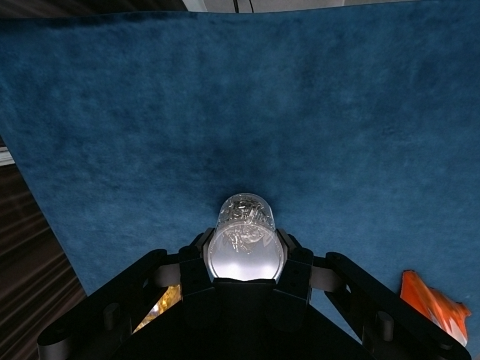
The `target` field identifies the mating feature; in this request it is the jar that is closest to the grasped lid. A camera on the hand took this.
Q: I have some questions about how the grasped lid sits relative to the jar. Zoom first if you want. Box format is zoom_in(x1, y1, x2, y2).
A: zoom_in(170, 150, 300, 280)
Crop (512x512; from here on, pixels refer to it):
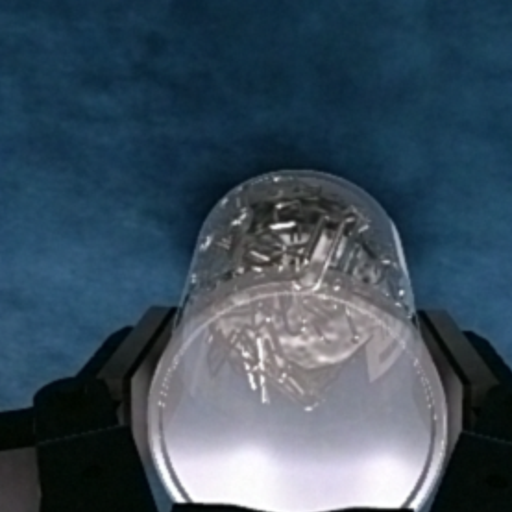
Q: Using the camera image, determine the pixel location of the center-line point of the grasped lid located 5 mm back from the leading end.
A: [296, 415]
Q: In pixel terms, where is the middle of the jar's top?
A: [295, 348]
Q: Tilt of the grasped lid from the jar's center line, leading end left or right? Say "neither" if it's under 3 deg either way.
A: neither
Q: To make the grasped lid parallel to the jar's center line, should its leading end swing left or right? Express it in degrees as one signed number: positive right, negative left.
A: 0
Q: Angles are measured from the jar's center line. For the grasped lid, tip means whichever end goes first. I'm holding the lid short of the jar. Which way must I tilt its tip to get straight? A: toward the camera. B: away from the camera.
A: A
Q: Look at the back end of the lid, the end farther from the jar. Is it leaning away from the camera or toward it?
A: Toward it
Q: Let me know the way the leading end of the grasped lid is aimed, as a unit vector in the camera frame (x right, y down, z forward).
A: [0.05, -0.08, 1.00]
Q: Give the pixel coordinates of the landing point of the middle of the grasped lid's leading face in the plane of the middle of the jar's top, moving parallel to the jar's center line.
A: [297, 359]
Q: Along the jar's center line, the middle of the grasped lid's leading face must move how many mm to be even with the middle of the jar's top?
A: 12.0 mm
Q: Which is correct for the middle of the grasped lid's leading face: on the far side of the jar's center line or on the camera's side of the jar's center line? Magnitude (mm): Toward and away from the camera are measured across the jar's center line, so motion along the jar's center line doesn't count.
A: Far side, 3.1 mm
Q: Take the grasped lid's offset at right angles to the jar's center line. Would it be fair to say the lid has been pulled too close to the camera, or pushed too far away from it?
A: pushed
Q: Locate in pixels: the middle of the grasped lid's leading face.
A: [296, 402]
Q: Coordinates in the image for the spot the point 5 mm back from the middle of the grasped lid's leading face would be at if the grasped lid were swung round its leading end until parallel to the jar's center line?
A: [296, 422]
